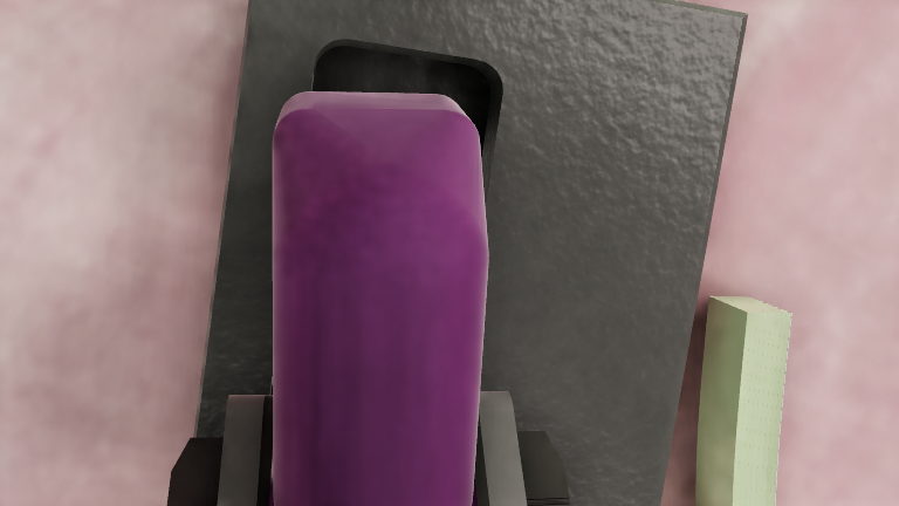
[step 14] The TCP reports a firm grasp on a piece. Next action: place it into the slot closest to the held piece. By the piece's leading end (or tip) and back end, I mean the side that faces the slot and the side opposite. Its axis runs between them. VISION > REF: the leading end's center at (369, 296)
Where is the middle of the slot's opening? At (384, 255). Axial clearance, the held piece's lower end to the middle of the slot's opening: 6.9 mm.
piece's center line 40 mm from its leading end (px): (381, 412)
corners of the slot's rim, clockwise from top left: (318, 33), (507, 65), (446, 461), (263, 442)
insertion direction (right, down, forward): [-0.13, -0.12, 0.98]
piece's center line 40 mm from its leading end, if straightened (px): (386, 352)
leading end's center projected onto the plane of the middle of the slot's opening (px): (367, 289)
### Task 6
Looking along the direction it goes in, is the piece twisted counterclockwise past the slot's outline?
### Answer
Yes.
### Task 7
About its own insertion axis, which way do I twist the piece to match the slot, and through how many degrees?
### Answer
Clockwise, through 7 degrees.
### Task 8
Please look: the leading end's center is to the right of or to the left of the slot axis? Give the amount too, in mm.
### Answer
left, 2.9 mm
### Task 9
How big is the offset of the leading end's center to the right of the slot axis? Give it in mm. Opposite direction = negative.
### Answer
-2.9
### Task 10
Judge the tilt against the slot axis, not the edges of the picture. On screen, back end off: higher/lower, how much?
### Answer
Lower, 10°
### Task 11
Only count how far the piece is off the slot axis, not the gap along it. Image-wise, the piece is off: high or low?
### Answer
Low
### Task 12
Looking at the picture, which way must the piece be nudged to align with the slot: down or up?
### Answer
Up
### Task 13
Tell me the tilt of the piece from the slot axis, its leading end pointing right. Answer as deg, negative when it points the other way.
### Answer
1
